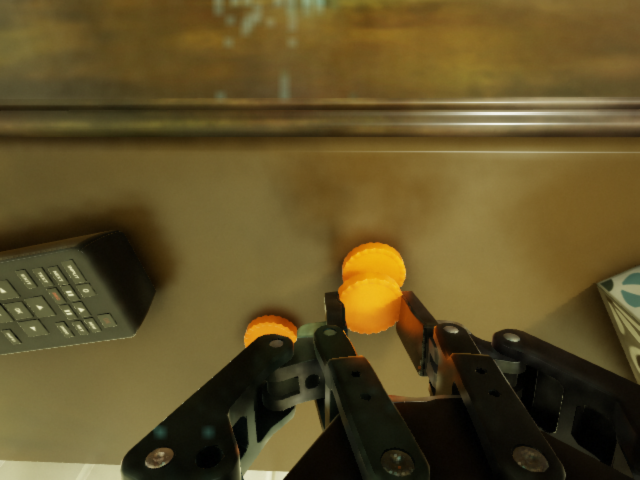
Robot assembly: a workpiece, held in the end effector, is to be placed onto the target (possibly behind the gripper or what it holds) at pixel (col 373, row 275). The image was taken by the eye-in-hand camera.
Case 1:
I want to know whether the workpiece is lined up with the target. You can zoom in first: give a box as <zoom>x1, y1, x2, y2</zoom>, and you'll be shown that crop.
<zoom>280, 230, 420, 370</zoom>
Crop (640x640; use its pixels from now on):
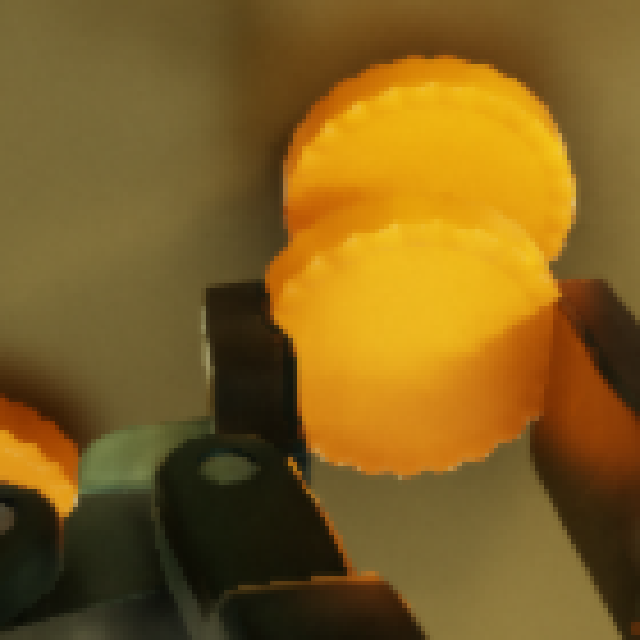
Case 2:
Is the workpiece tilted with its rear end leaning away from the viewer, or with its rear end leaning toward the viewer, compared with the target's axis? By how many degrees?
2° toward
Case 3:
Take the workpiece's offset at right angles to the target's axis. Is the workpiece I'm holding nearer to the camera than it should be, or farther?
It's farther than it should be.
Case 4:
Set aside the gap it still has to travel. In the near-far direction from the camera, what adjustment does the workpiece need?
Move it nearer the camera.
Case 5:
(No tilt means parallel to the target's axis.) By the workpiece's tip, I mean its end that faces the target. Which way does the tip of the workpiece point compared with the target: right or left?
Left
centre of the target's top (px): (429, 210)
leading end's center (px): (403, 317)
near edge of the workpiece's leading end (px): (383, 191)
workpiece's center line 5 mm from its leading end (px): (410, 347)
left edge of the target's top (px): (285, 228)
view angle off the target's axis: 36°
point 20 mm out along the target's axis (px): (448, 325)
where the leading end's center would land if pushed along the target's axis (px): (394, 244)
